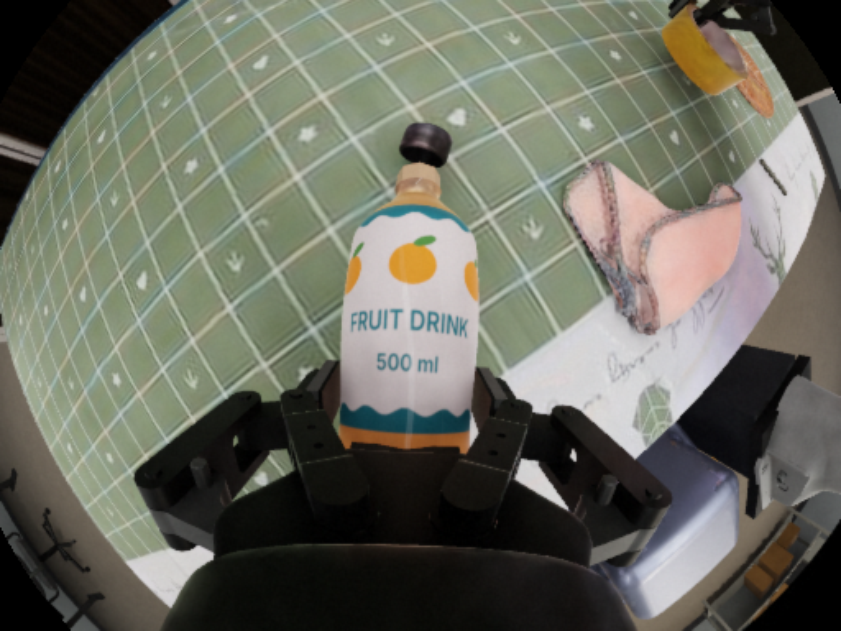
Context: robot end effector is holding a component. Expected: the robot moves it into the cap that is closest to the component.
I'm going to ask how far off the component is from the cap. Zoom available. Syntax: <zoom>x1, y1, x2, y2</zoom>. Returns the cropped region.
<zoom>340, 90, 560, 310</zoom>
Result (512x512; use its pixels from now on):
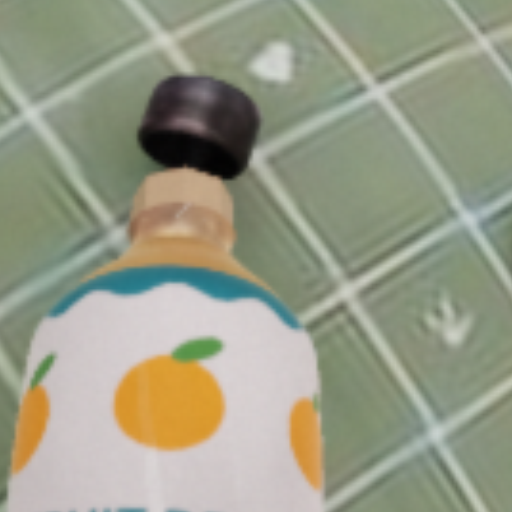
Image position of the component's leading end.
(183, 199)
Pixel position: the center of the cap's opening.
(190, 156)
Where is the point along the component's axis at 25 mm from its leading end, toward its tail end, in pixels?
(177, 281)
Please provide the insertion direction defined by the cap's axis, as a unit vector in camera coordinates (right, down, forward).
[0.29, -0.96, -0.06]
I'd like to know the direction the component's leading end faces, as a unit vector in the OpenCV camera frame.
[0.05, -0.97, 0.26]
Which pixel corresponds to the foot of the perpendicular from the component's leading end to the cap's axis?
(175, 200)
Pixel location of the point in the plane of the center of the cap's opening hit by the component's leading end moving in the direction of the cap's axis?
(198, 154)
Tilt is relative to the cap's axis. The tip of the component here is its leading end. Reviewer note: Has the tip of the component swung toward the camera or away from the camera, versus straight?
The tip has swung 20° away from the camera.
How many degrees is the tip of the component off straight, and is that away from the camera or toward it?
20°, away from the camera
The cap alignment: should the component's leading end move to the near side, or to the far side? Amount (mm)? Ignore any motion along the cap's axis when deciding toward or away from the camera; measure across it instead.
Unclear from this view: probably between 3.0 mm to the near side and 8.0 mm to the far side. A closer look or another angle would help.
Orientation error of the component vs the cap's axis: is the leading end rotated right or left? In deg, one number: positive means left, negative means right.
11
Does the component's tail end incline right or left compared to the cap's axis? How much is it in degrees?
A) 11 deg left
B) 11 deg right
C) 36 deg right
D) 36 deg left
B
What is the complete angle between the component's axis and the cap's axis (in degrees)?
23
